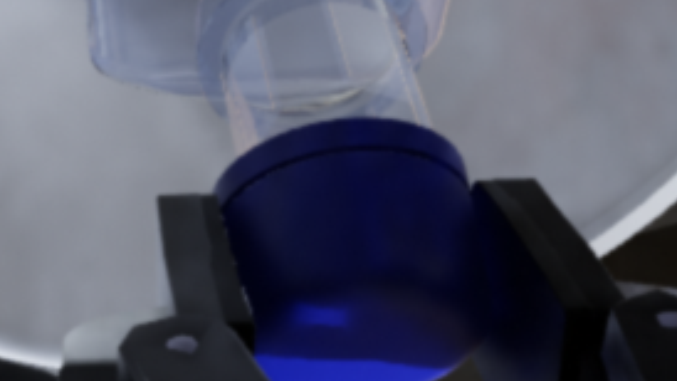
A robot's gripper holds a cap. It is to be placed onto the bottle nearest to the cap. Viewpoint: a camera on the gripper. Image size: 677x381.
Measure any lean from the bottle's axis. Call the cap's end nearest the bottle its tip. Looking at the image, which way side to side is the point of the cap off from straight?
Right

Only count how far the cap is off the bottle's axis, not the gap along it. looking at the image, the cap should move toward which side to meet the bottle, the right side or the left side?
the right side

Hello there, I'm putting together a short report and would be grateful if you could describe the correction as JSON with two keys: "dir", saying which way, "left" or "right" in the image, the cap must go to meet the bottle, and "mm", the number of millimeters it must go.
{"dir": "right", "mm": 1.5}

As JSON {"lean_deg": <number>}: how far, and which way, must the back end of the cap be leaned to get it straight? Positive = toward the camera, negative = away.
{"lean_deg": 9}

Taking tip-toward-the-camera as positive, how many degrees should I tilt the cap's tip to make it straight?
-9 degrees

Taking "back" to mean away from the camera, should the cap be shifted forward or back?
back

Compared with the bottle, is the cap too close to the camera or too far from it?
Too close
